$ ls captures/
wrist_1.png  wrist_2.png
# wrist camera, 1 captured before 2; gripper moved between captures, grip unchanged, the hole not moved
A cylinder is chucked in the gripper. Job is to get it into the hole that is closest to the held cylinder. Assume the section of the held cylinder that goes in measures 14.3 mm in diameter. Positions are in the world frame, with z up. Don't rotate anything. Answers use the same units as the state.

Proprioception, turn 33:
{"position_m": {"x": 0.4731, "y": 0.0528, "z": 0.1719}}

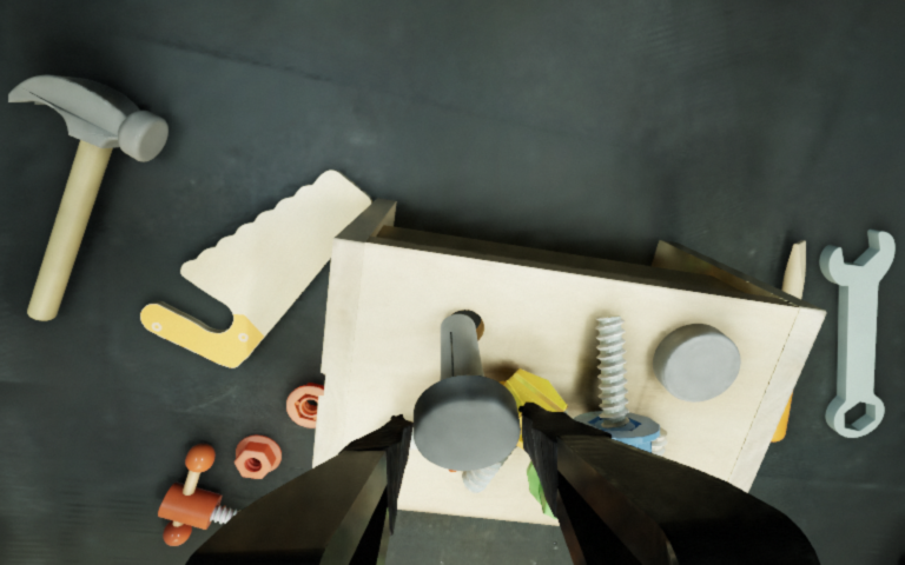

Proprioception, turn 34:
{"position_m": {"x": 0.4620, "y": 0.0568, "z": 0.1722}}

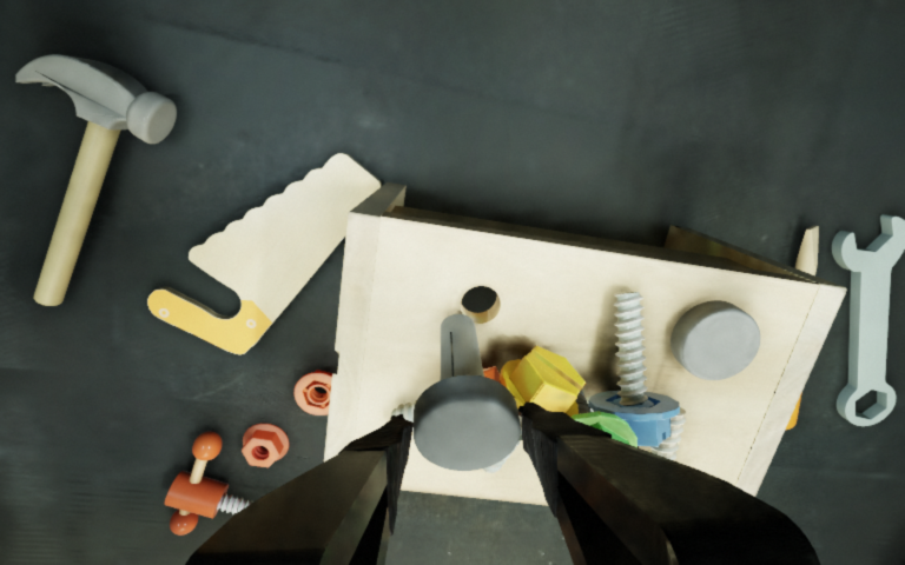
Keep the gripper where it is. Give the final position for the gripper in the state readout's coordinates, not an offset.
{"x": 0.4620, "y": 0.0568, "z": 0.1722}

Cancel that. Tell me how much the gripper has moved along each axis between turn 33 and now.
{"x": -0.0111, "y": 0.0040, "z": 0.0003}
